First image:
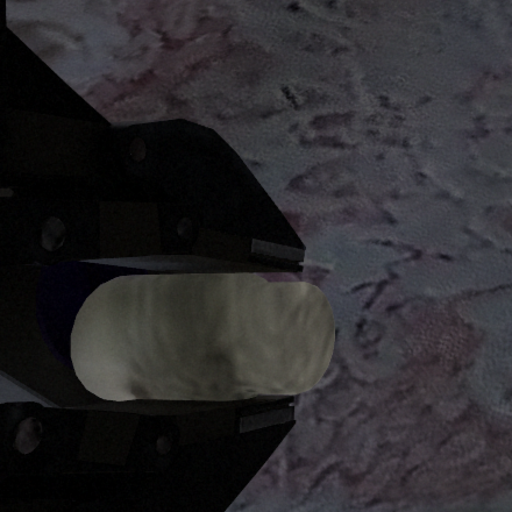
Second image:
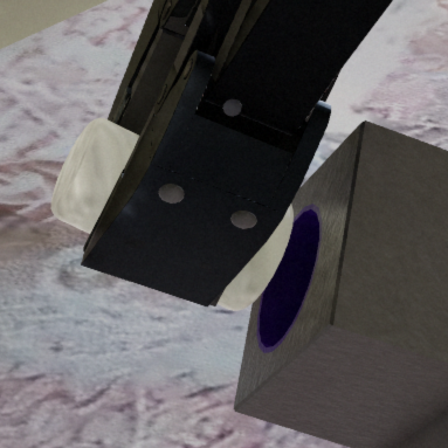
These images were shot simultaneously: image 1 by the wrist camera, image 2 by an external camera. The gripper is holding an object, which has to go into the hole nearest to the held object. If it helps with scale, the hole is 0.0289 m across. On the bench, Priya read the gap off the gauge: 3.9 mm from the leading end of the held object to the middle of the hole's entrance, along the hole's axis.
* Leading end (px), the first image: (120, 337)
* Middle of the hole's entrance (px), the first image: (98, 295)
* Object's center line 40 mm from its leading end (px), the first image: (290, 337)
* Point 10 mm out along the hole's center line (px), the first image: (143, 293)
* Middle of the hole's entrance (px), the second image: (288, 278)
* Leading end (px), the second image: (264, 256)
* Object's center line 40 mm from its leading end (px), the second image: (90, 173)
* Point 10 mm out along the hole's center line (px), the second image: (243, 263)
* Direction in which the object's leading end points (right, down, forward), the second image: [0.86, 0.41, 0.31]
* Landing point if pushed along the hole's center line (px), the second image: (281, 262)
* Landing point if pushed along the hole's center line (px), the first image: (102, 337)
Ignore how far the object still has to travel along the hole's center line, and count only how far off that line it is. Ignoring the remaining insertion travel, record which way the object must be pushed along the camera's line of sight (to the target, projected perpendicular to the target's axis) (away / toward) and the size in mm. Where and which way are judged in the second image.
Toward, 8.6 mm
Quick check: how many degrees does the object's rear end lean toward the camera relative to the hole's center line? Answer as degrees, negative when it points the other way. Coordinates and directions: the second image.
2
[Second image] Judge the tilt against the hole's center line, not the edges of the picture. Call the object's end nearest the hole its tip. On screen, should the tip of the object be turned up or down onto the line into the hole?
up
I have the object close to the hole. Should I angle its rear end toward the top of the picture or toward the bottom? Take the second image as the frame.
Bottom
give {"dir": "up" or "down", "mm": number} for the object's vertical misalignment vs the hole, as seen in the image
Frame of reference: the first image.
{"dir": "down", "mm": 8.8}
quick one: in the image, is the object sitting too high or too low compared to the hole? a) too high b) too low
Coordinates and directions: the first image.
b
